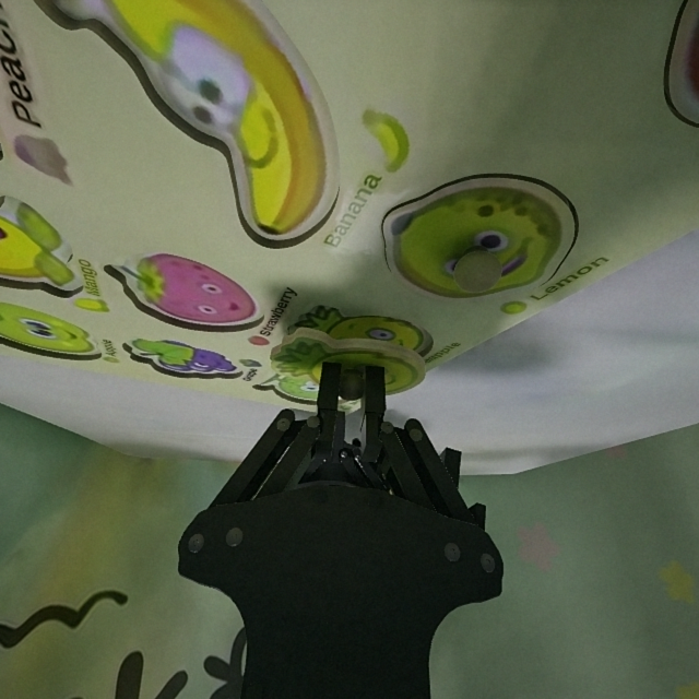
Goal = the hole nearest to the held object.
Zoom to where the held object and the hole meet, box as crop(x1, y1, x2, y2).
crop(140, 170, 470, 500)
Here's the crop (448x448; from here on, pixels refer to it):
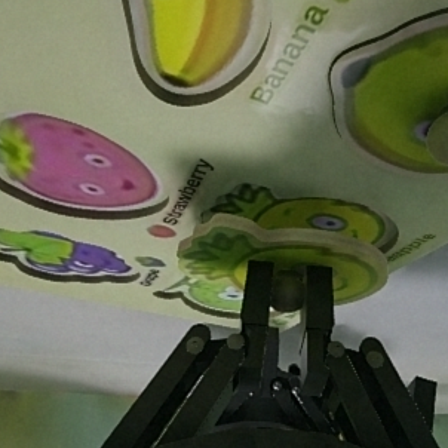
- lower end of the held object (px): (283, 262)
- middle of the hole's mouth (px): (300, 233)
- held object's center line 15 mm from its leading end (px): (280, 308)
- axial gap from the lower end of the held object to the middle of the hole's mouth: 13 mm
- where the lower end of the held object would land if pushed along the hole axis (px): (285, 225)
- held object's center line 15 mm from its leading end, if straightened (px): (280, 308)

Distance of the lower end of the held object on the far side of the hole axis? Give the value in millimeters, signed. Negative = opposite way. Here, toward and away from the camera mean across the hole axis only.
-6

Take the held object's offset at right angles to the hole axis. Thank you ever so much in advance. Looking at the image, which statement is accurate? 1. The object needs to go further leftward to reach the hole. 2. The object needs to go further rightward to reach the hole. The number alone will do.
2

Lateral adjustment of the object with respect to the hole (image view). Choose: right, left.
Right

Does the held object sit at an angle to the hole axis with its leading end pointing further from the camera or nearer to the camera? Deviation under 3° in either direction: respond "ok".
ok
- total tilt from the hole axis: 1°
